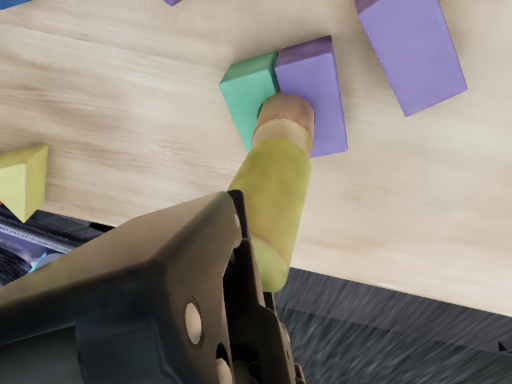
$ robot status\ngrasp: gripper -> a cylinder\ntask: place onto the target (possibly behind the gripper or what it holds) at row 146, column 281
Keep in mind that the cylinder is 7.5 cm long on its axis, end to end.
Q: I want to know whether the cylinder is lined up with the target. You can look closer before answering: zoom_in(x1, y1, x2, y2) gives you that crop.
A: zoom_in(210, 30, 410, 230)
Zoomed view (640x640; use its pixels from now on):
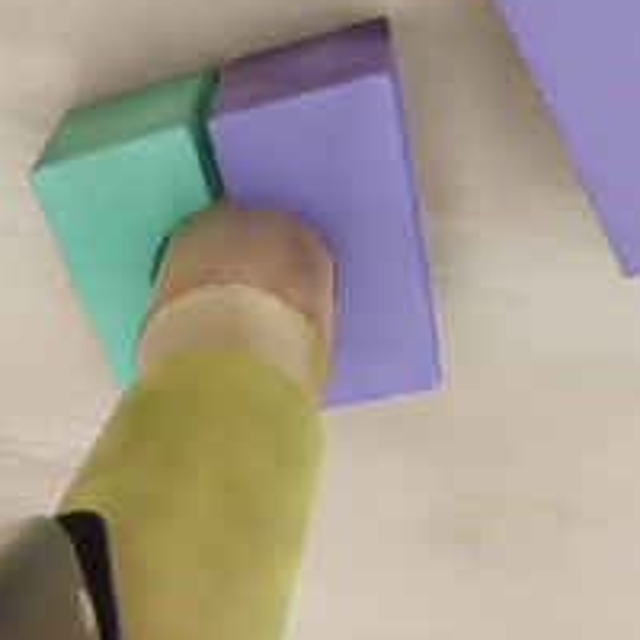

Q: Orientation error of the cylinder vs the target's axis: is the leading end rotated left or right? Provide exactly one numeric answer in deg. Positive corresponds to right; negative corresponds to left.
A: 7

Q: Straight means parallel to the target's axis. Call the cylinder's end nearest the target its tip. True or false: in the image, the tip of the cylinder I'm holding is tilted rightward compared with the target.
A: True

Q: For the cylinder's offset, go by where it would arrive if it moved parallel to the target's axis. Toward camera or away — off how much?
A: 2.1 mm toward the camera.

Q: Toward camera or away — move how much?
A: 2.1 mm away from the camera.

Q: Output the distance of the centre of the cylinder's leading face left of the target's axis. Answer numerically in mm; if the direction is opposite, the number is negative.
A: -0.8

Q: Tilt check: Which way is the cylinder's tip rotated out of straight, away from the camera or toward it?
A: The tip is rotated 4° away from the camera.

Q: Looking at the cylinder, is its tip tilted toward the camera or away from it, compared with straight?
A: away
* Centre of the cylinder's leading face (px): [219, 439]
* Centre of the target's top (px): [227, 373]
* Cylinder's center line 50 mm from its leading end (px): [145, 622]
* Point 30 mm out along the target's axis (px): [210, 465]
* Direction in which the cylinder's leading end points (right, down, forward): [0.27, -0.58, 0.77]
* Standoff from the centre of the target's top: 24.7 mm
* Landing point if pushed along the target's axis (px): [233, 364]
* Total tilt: 7°
